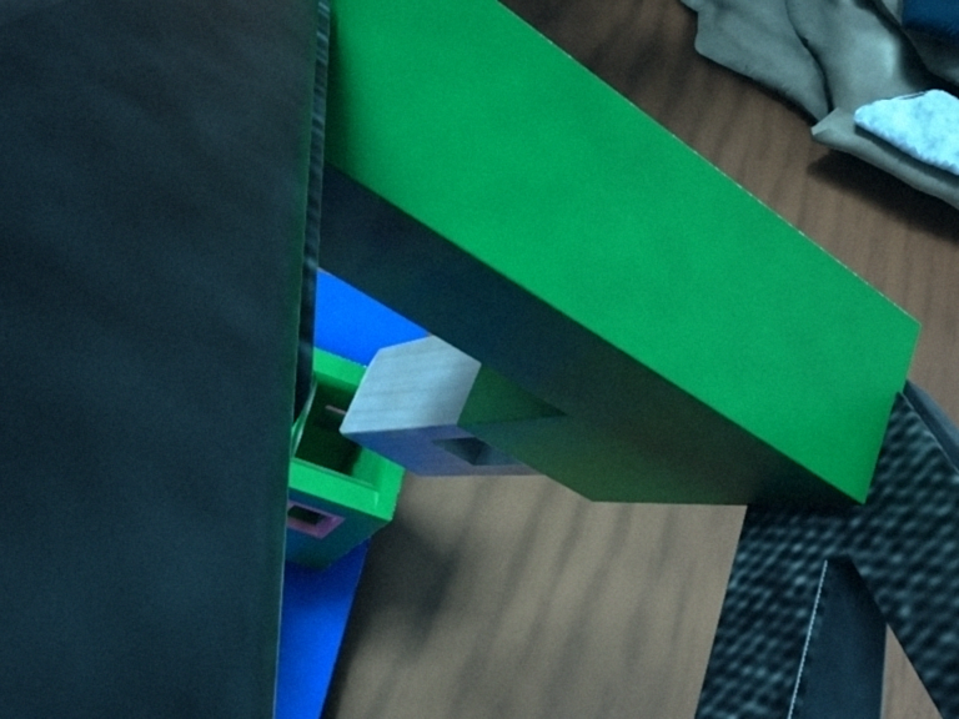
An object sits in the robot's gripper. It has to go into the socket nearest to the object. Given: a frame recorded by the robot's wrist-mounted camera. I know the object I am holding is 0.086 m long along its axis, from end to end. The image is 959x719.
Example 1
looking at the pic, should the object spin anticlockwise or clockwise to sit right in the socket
anticlockwise

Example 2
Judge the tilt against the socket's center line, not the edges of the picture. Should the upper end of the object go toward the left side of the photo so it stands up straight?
Yes

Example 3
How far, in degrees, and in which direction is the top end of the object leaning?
9° to the right

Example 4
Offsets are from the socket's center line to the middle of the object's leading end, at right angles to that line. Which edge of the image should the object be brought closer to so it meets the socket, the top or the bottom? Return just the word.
top

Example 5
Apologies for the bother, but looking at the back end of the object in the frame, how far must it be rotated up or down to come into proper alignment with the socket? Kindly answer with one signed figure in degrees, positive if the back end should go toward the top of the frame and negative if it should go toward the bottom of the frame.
+13°

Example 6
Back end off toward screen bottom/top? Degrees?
Toward screen bottom, 13°

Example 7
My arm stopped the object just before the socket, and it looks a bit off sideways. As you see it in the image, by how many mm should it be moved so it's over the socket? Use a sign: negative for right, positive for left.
-2.0 mm

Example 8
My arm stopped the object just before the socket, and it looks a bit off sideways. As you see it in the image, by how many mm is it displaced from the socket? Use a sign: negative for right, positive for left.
+2.0 mm
